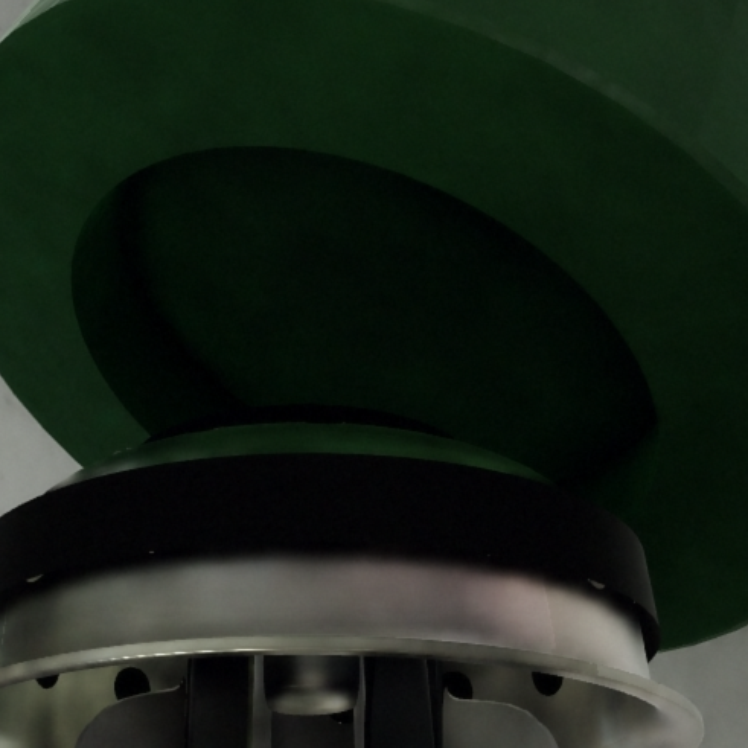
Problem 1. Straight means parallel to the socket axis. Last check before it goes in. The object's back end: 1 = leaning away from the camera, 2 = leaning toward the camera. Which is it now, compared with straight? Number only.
1

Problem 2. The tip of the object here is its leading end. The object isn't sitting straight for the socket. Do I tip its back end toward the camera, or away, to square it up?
Toward

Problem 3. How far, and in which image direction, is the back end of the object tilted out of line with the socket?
24° to the right

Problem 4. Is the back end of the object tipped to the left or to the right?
right
